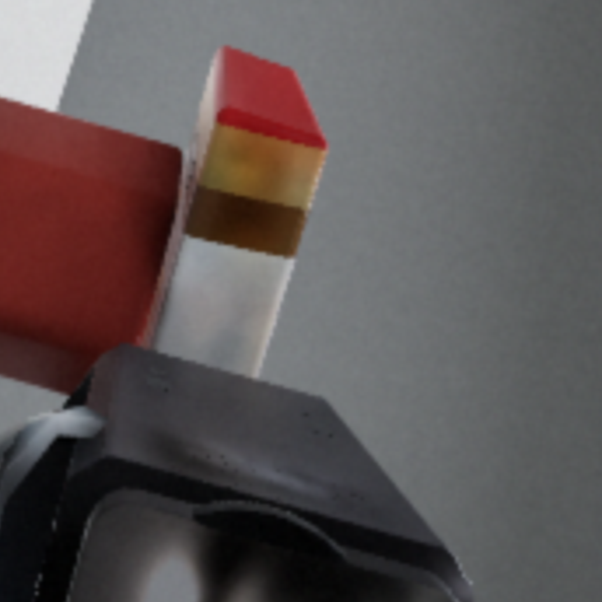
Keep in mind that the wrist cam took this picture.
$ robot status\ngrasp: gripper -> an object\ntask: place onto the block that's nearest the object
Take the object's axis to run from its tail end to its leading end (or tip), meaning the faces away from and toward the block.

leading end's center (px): (157,275)
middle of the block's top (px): (152,272)
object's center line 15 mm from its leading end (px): (242,298)
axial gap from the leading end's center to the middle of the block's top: 1.1 mm
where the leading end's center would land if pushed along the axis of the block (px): (151,273)
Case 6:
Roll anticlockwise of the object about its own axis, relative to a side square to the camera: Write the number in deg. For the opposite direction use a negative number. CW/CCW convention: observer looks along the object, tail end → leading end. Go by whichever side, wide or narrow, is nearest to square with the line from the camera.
26
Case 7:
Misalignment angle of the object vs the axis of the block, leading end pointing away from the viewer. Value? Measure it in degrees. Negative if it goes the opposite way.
1
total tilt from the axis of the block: 1 degree
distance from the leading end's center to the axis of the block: 3.6 mm
